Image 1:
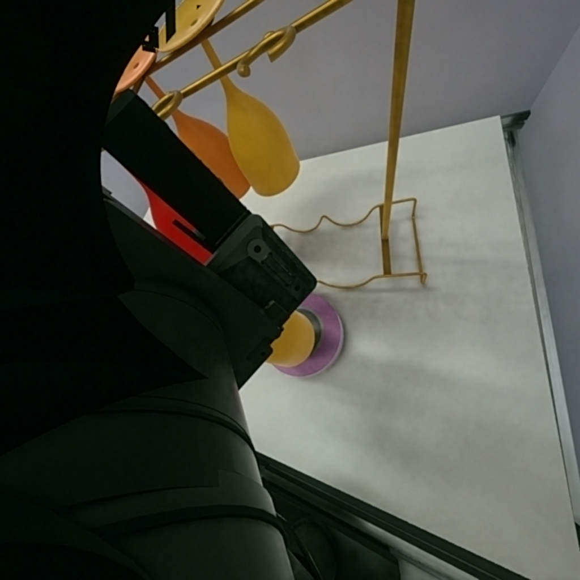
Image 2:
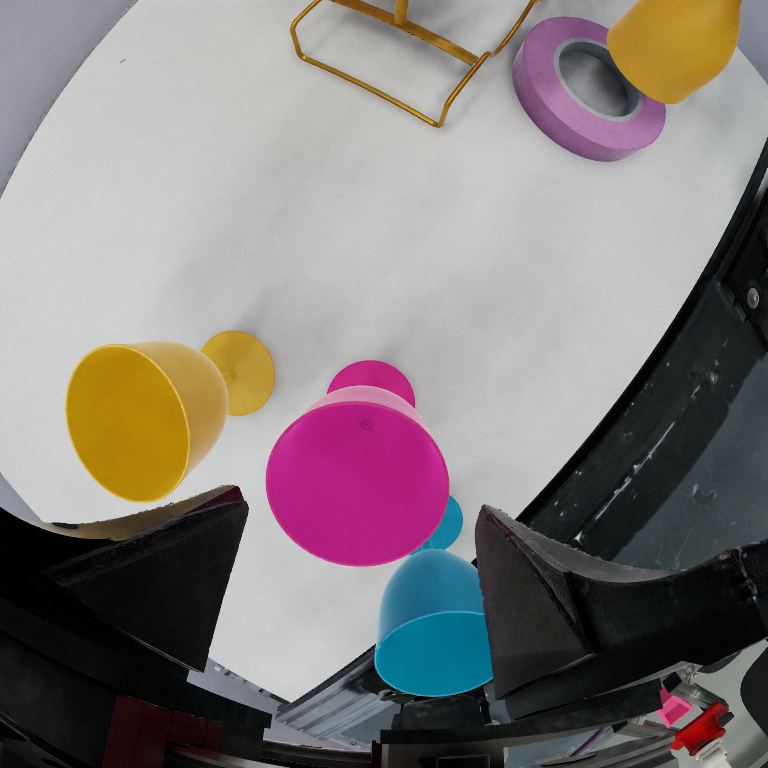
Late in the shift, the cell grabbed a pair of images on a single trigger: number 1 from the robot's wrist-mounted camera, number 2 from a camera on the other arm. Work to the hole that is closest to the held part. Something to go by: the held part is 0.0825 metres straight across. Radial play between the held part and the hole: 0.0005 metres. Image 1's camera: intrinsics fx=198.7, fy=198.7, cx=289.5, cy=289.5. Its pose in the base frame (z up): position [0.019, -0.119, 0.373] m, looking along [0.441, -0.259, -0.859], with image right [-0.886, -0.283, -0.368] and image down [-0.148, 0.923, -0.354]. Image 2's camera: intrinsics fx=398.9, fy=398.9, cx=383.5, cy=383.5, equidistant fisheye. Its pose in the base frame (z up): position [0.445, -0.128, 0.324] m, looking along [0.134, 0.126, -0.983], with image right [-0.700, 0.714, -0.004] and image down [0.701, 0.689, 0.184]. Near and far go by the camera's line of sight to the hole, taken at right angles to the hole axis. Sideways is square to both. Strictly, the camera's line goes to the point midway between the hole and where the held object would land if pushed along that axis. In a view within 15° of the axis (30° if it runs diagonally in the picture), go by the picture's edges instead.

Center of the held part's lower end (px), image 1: (288, 337)
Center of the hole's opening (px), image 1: (298, 331)
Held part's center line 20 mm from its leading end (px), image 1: (282, 335)
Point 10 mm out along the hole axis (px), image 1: (296, 330)
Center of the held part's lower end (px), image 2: (650, 61)
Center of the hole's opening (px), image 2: (600, 77)
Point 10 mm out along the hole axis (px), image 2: (605, 72)
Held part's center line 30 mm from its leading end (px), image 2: (669, 44)
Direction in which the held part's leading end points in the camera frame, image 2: [0.02, -0.19, 0.98]
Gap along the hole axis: 54 mm
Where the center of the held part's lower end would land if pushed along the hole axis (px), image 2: (619, 87)
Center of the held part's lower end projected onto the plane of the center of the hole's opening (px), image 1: (299, 342)
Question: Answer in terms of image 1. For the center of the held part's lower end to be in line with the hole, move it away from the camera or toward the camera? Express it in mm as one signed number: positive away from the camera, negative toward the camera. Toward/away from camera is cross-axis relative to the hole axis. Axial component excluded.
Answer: 11
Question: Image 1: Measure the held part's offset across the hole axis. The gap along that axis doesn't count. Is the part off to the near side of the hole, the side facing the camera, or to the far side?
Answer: near
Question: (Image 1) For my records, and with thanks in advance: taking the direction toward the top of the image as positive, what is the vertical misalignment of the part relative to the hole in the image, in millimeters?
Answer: -16 mm
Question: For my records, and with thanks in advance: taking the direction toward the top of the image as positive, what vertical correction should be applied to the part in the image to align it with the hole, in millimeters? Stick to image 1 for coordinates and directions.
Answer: +16 mm
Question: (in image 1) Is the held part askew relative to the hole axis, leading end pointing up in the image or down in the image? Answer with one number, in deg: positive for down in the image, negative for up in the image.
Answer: 0
